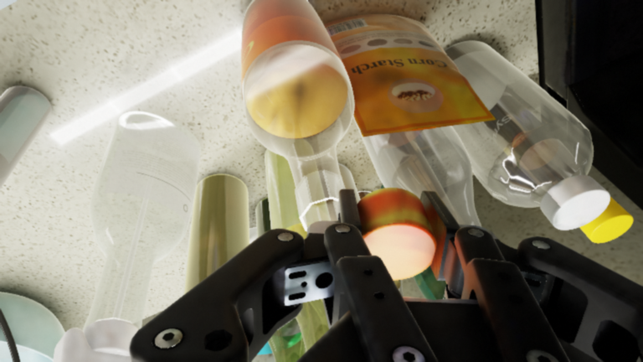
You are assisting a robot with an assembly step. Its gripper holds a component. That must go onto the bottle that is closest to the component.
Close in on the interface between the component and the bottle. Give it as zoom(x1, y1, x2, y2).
zoom(230, 70, 480, 320)
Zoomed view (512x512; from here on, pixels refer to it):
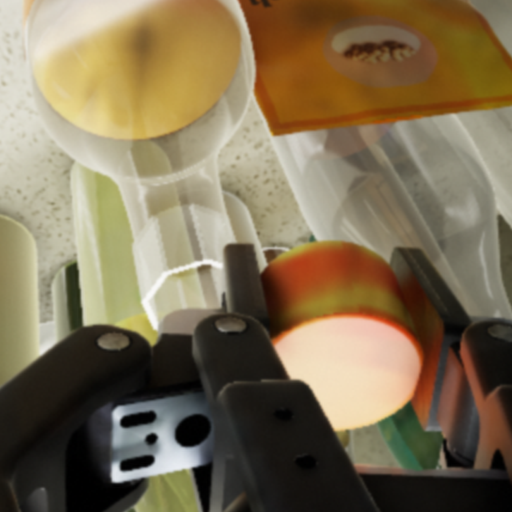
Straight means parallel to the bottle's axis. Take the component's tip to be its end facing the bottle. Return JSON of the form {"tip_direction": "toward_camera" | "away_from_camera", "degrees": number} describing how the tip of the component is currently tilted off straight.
{"tip_direction": "away_from_camera", "degrees": 9}
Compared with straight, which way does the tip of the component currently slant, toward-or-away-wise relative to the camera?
Away from the camera
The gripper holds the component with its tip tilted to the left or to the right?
The tip is tilted to the right.
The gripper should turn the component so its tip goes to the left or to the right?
So the tip goes to the left.
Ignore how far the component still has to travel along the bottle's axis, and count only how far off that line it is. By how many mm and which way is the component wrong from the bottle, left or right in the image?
26.1 mm right
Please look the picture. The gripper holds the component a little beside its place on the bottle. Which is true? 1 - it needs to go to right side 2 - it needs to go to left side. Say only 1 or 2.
2
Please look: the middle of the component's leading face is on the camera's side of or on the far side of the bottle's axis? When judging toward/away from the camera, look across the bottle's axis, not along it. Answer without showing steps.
Camera's side
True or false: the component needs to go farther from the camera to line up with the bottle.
True
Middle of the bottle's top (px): (198, 300)
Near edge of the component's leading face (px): (311, 239)
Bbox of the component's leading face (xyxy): [250, 237, 398, 350]
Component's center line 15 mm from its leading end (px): (333, 347)
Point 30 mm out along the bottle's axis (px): (225, 411)
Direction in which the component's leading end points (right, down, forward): [0.02, -0.58, 0.82]
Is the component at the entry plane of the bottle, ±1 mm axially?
No
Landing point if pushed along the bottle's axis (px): (308, 257)
